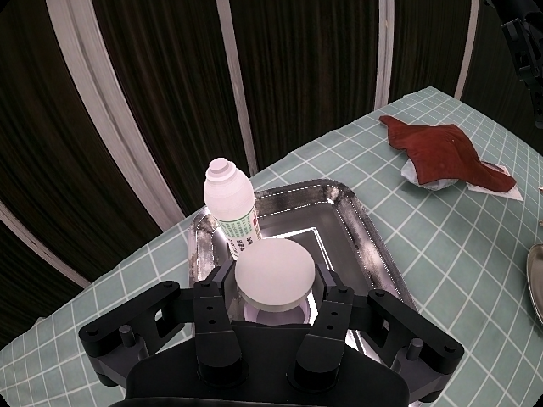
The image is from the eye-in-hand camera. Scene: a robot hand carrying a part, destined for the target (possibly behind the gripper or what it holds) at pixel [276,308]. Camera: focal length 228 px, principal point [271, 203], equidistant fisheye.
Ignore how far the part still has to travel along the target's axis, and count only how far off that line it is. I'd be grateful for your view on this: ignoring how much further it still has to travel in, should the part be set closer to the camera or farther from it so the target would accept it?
closer
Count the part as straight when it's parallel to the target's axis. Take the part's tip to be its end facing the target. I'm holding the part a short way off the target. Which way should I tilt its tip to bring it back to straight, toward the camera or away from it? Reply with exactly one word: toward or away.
away
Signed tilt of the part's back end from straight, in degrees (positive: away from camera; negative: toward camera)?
+6°
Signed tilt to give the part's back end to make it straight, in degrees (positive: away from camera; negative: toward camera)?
-6°
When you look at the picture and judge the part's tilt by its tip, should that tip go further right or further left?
The tip should go further right.
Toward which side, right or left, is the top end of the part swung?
right
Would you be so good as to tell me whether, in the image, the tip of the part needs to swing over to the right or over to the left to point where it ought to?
It needs to swing 8° over to the right.
